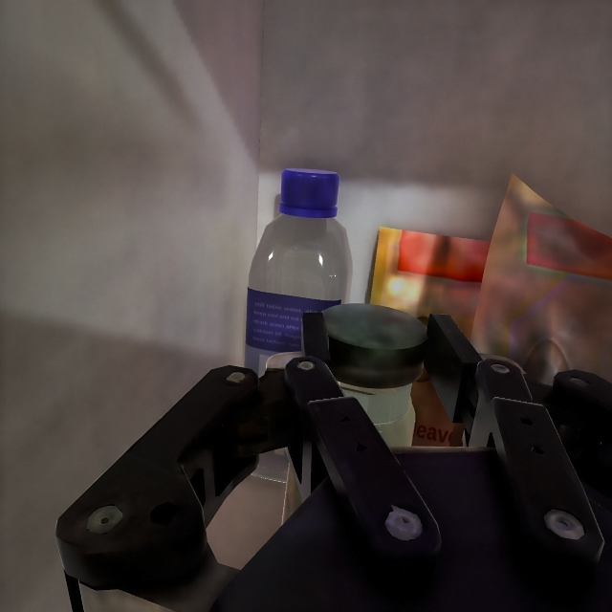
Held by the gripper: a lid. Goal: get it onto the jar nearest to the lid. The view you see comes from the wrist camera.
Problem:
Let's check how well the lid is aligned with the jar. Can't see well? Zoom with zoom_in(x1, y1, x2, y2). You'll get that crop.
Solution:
zoom_in(250, 280, 440, 470)
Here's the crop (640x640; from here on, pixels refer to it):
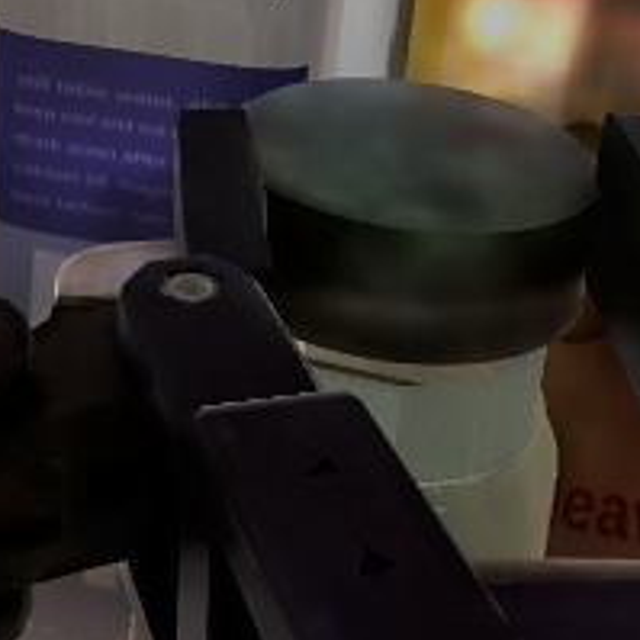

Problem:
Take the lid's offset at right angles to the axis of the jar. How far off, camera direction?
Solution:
2 mm too close to the camera.
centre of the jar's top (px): (387, 305)
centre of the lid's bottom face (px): (391, 268)
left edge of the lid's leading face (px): (203, 239)
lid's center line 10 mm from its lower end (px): (402, 190)
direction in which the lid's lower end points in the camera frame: [-0.08, 0.94, 0.34]
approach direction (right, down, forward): [-0.07, 0.93, 0.35]
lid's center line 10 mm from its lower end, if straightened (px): (401, 190)
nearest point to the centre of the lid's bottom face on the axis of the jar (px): (393, 260)
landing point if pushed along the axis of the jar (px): (385, 313)
